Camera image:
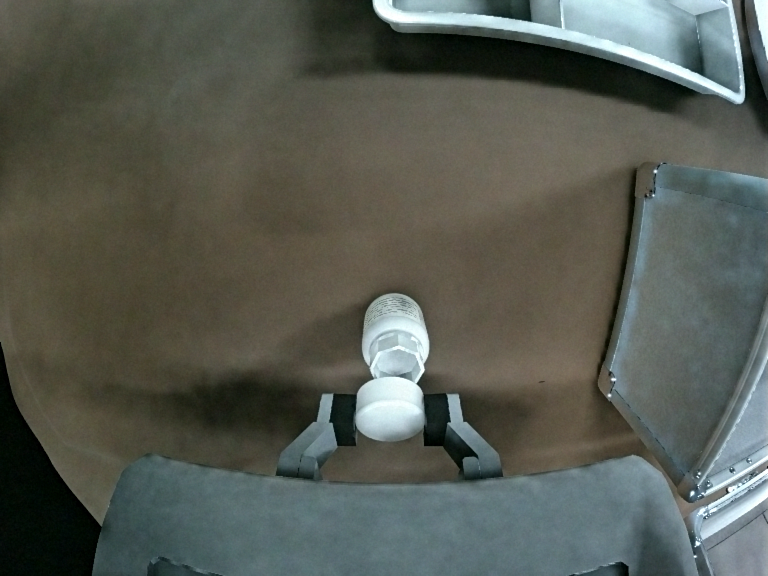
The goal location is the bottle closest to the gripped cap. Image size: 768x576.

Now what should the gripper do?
Swing the gripped cap's back end 13 degrees toward the camera, pivoting on its leading end. Move the gripped cap 4 mm right and 11 mm toward the camera. Then push it straight on.
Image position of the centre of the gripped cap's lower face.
(390, 398)
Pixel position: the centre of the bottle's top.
(397, 369)
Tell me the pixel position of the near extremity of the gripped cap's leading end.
(388, 376)
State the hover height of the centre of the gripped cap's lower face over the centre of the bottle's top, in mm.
6 mm
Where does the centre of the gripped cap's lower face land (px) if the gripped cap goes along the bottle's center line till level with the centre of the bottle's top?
(389, 390)
